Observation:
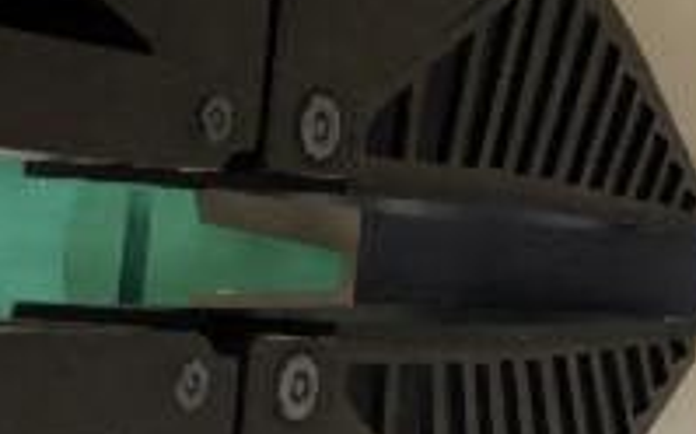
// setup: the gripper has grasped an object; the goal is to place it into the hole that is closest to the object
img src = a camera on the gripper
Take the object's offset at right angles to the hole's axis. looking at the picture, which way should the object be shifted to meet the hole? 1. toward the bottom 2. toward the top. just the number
1

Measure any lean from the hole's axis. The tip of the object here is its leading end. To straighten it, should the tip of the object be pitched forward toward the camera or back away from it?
The tip should be pitched forward toward the camera.

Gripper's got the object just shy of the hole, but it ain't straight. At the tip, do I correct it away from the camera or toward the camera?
Toward

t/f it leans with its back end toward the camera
true
